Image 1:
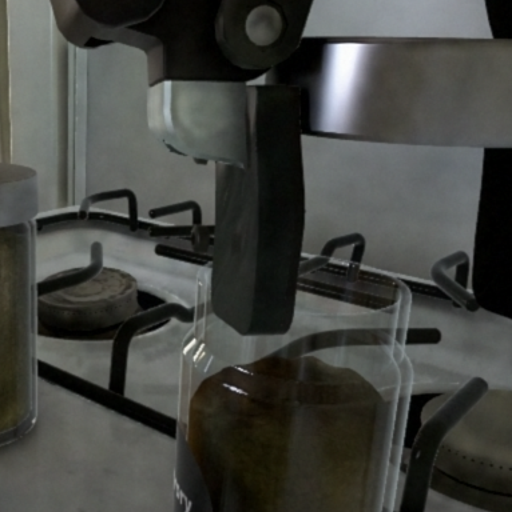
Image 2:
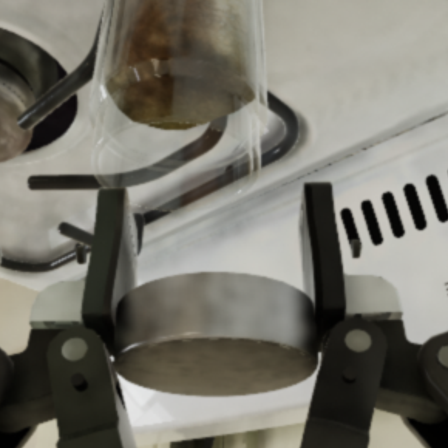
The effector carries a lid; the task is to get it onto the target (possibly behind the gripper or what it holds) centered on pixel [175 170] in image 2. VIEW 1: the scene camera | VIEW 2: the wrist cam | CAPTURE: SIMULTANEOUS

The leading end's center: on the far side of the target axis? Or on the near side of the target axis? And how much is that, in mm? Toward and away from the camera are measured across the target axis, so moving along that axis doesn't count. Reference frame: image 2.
13 mm to the far side

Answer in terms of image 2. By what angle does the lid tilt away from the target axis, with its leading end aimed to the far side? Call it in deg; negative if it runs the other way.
+1
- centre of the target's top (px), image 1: (300, 280)
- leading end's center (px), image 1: (403, 131)
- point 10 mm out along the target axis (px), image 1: (306, 228)
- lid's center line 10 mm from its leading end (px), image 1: (412, 67)
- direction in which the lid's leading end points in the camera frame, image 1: [-0.02, 0.96, 0.27]
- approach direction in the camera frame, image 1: [-0.02, 0.96, 0.29]
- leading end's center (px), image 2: (215, 313)
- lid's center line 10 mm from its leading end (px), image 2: (215, 355)
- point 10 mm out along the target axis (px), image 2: (173, 208)
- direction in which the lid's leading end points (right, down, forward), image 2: [0.00, -0.89, 0.46]
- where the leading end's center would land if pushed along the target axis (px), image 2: (216, 200)
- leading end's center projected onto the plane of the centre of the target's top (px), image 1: (380, 303)

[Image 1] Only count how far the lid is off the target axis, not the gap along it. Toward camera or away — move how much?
8 mm away from the camera.

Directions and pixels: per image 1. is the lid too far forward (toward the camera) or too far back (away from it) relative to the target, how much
too far forward, 8 mm

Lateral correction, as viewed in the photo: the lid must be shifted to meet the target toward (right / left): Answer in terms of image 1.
Left
